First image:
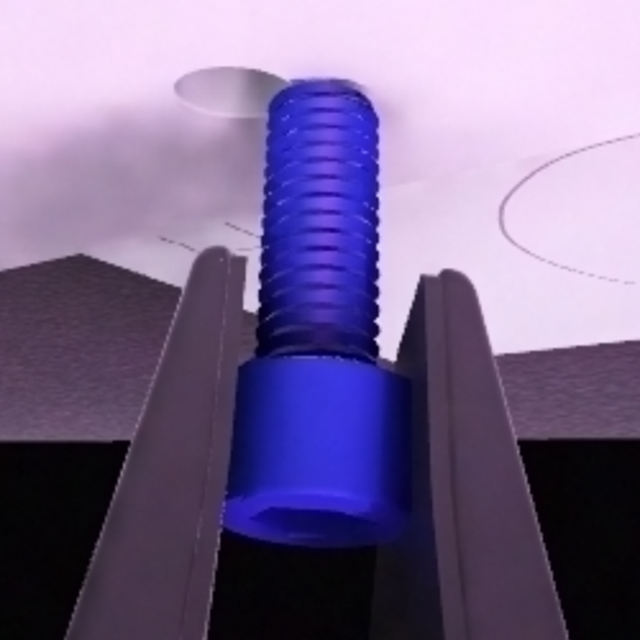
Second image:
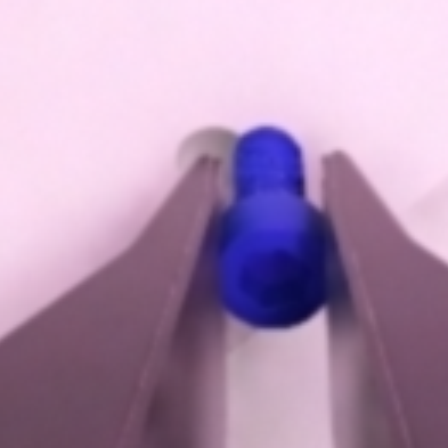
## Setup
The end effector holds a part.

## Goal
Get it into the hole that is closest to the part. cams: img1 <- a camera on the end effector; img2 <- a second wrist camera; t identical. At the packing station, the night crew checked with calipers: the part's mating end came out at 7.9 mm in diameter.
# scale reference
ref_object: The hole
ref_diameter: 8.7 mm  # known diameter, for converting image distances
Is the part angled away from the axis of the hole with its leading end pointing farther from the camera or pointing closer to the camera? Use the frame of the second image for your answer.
farther

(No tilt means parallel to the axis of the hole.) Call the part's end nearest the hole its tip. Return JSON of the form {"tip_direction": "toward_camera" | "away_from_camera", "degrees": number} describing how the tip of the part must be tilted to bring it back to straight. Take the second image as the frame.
{"tip_direction": "toward_camera", "degrees": 8}

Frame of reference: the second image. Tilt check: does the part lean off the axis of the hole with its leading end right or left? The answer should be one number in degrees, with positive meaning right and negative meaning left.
1

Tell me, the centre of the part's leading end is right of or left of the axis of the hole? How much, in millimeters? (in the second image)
right, 6.3 mm
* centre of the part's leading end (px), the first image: (323, 111)
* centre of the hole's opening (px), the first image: (235, 94)
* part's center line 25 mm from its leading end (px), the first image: (314, 473)
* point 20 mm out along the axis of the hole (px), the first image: (216, 376)
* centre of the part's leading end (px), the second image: (268, 156)
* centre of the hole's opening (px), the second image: (214, 159)
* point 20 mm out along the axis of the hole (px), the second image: (216, 265)
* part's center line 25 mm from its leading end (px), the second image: (273, 265)
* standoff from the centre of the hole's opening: 1.3 mm
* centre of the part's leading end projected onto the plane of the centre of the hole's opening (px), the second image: (267, 149)
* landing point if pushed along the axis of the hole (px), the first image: (324, 95)

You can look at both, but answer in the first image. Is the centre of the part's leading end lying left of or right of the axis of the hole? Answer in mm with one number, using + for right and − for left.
6.4
